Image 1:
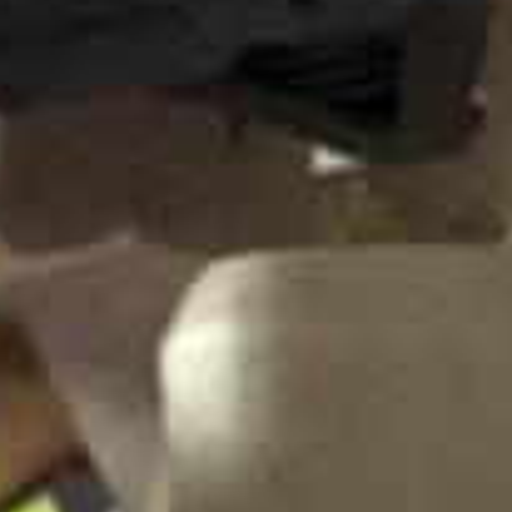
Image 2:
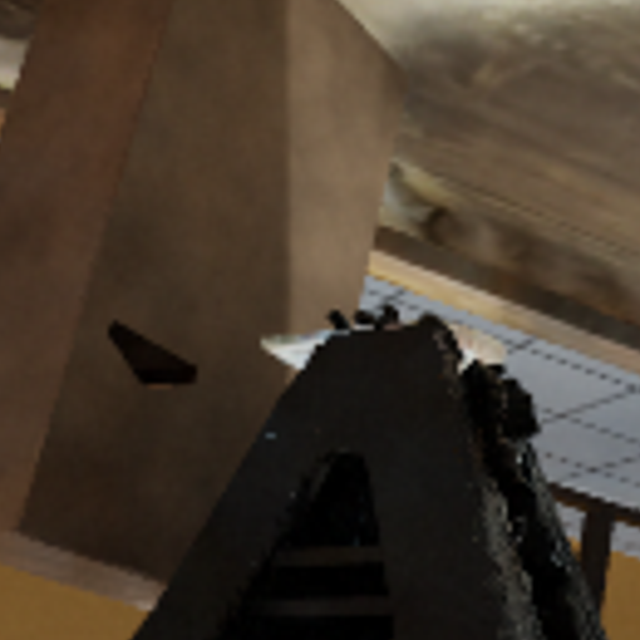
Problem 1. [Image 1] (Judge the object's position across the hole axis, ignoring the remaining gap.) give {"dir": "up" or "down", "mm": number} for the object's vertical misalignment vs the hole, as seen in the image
{"dir": "down", "mm": 8.4}
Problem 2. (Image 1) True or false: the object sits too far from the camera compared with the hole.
False
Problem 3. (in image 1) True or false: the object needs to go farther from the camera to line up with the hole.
True
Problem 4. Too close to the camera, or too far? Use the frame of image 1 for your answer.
Too close.
